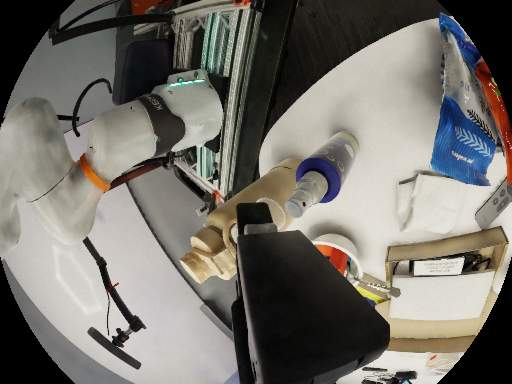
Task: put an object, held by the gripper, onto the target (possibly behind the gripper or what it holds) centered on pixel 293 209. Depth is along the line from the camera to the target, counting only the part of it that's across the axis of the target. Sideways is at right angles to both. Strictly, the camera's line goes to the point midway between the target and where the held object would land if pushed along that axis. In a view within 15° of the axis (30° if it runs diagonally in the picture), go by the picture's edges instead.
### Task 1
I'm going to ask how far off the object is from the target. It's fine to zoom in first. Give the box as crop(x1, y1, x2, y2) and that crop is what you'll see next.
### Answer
crop(230, 150, 330, 250)
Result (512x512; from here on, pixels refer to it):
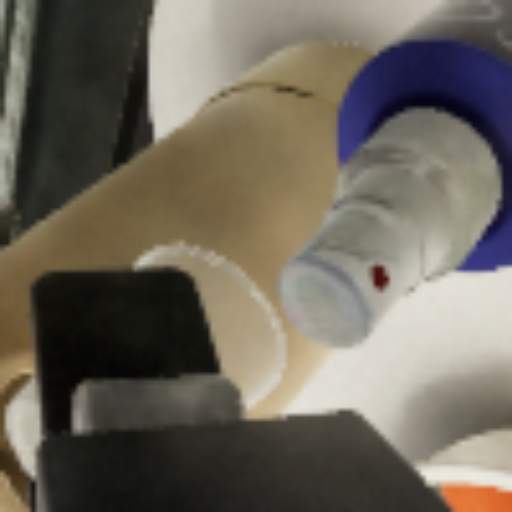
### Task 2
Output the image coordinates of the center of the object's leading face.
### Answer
(206, 324)
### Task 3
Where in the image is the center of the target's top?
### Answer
(324, 305)
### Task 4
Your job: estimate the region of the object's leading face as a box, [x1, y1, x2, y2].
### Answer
[132, 244, 286, 398]
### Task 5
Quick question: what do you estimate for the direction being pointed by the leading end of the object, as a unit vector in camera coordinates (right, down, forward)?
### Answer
[0.60, -0.47, 0.65]
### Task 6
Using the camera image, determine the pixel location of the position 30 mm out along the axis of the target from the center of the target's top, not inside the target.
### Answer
(218, 421)
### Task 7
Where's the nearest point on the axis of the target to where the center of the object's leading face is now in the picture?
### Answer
(268, 367)
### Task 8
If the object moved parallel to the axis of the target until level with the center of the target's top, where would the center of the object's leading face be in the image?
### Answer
(265, 266)
